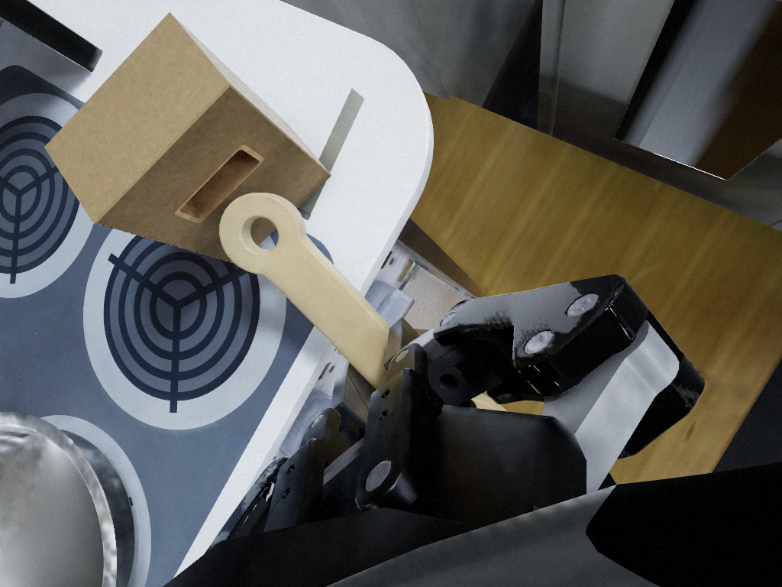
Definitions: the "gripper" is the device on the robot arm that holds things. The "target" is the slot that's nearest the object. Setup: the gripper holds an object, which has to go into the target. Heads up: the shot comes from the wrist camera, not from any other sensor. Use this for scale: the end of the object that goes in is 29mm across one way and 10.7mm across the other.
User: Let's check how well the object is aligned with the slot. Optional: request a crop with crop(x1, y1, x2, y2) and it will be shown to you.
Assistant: crop(150, 100, 480, 430)
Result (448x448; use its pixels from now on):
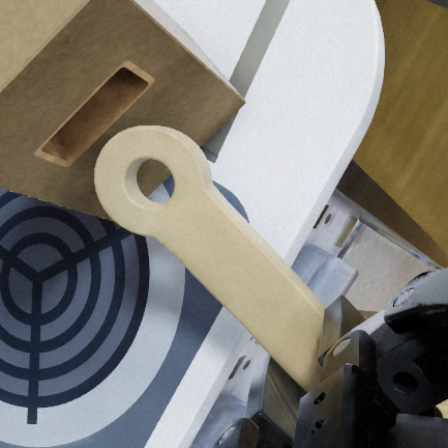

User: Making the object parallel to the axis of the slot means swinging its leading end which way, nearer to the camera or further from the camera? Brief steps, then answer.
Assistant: If it were straight, the object would be seen about 56° from end-on
It's seen about 78° from end-on
Its rear end leans 78 - 56 = 22° further from the camera, so its leading end points nearer to the camera
=> Further

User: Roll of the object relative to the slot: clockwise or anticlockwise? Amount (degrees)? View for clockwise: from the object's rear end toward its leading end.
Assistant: 1 degree anticlockwise

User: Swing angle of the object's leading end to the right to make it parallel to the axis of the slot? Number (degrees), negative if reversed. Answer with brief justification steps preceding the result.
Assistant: Leading end at (114, 140)
50 mm back along its center line: (245, 276)
If it were straight, that would be at (222, 282)
The difference has a component of 22.7 px to the right
At about 3.88 px/mm, that's 22.7 / 3.88 = 5.9 mm
Its rear end leans asin(5.9 / 50) = 7° that way, so its leading end points to the left
=> 7

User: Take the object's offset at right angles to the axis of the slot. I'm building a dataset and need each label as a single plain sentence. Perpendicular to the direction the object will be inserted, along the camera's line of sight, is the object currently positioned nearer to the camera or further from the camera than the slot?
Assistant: It is positioned further from the camera.

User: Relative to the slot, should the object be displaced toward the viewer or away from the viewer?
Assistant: Toward the viewer

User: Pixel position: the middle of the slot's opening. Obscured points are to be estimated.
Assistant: (95, 116)

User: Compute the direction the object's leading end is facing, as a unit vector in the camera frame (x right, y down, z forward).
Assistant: [-0.68, -0.72, -0.13]

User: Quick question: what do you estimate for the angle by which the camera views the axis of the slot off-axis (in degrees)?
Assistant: 54

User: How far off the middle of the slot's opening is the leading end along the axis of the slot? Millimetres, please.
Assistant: 8.1 mm

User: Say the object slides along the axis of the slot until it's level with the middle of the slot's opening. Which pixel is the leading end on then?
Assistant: (98, 119)
